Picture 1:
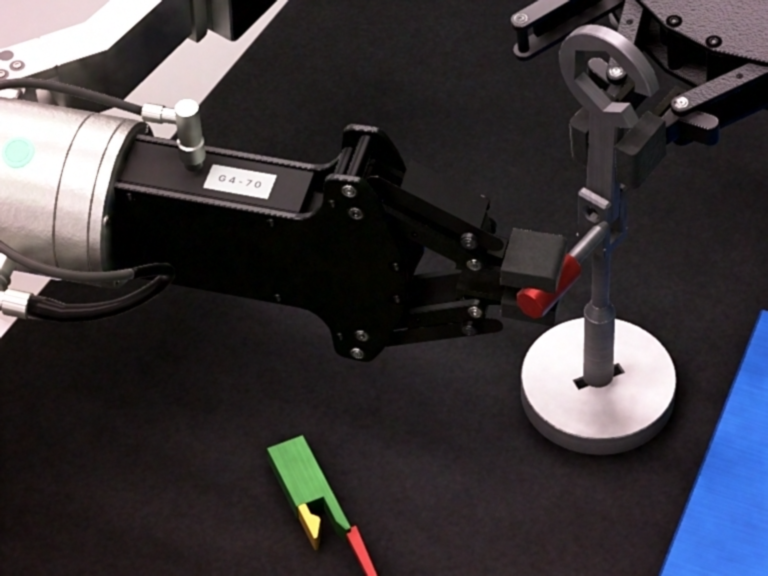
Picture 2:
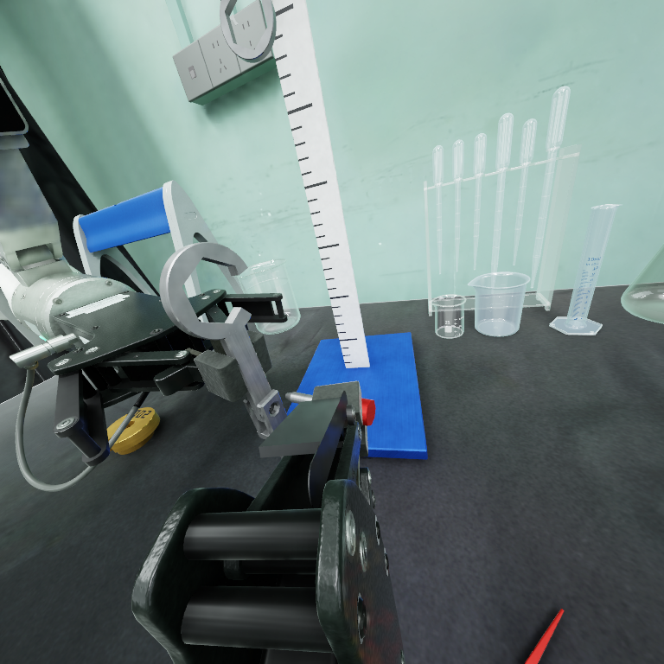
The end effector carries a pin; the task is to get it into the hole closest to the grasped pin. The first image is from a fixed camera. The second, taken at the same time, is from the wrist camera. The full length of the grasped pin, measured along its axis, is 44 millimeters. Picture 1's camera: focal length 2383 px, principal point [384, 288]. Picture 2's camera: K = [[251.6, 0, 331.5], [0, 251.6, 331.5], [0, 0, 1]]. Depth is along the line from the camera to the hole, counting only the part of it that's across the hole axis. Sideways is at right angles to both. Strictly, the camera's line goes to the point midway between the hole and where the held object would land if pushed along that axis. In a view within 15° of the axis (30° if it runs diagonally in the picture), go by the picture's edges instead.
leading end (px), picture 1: [606, 224]
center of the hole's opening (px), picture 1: [591, 213]
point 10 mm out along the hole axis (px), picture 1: [572, 231]
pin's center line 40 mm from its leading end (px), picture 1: [535, 298]
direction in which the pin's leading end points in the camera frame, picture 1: [0.61, -0.61, 0.51]
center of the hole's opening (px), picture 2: [274, 408]
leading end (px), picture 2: [286, 395]
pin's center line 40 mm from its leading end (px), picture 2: [362, 411]
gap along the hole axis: 2.0 mm
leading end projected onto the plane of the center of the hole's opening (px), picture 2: [283, 394]
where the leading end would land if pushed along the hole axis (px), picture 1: [609, 220]
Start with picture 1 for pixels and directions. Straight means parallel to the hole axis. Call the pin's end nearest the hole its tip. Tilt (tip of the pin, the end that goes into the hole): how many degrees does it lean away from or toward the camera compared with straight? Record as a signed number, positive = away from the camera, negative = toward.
3.7°
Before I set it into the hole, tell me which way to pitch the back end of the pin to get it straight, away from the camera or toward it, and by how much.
Away from the camera by 3.7°
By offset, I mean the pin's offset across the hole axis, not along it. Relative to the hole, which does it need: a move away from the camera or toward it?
away
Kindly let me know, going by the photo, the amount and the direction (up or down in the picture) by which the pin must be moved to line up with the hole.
Up, 5.9 mm
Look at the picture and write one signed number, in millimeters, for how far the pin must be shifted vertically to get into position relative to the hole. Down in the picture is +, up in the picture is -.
-5.9 mm
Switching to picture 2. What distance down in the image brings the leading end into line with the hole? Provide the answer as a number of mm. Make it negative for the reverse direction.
+7.3
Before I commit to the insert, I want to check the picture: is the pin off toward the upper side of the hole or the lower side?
It's off toward the upper side in the picture.
